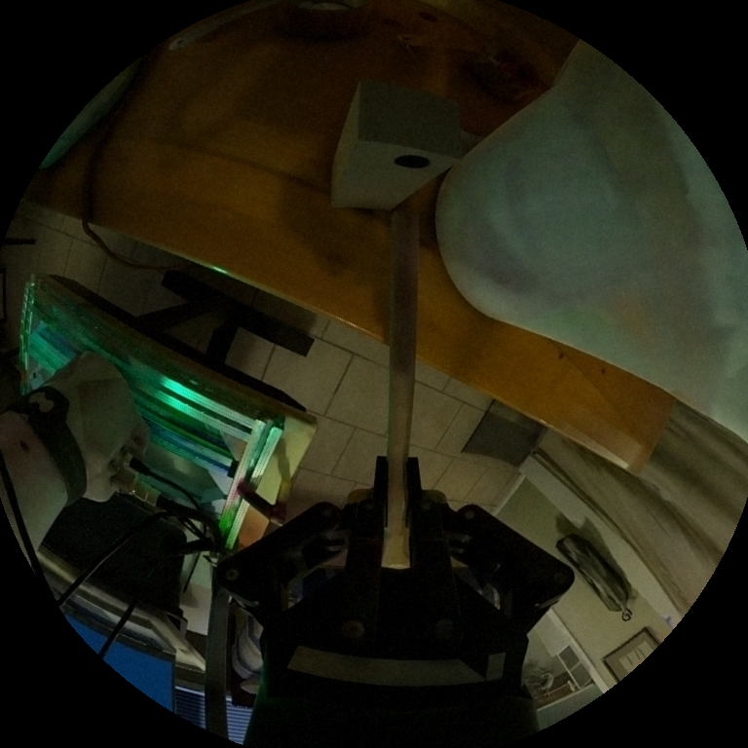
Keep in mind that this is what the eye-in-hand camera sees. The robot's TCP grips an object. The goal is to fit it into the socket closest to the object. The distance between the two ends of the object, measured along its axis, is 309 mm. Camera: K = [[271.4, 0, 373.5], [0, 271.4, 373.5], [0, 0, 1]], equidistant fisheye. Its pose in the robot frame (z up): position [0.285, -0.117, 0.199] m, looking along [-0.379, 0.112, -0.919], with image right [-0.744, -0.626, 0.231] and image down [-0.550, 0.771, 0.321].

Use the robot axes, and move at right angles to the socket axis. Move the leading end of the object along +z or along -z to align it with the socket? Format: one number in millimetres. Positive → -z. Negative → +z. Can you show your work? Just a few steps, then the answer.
Move right ≈ 3.0 mm, along [-0.73, -0.59, 0.35]
Move to the far side ≈ -2.4 mm, along [-0.27, -0.22, -0.94]
z: 3.0 × 0.35 + -2.4 × -0.94 = 3.3 mm
Final answer: -3.3

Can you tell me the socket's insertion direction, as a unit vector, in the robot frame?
[0.63, -0.77, 0.00]

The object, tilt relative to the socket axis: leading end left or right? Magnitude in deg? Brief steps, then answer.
Leading end at [405, 210]
50 mm back along its center line: [404, 320]
If it were straight, that would be at [402, 320]
The difference has a component of 1.9 px right
At about 2.23 px/mm, that's 1.9 / 2.23 = 0.9 mm
Its back end leans asin(0.9 / 50) = 1° that way, so its leading end points left
Final answer: 1° left

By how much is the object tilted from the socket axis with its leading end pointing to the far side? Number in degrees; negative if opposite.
0

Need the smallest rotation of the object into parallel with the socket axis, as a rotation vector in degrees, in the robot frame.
[0, 0, -1]

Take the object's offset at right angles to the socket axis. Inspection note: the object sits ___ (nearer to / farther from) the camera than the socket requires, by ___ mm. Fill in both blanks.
Farther from, 2.4 mm
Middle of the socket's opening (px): [412, 162]
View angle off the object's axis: 74°
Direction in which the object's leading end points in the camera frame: [0.00, -0.95, -0.32]
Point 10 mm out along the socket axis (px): [412, 181]
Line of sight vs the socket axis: 64°

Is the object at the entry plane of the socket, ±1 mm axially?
No
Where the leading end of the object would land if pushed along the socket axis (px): [405, 164]
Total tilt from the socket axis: 1°
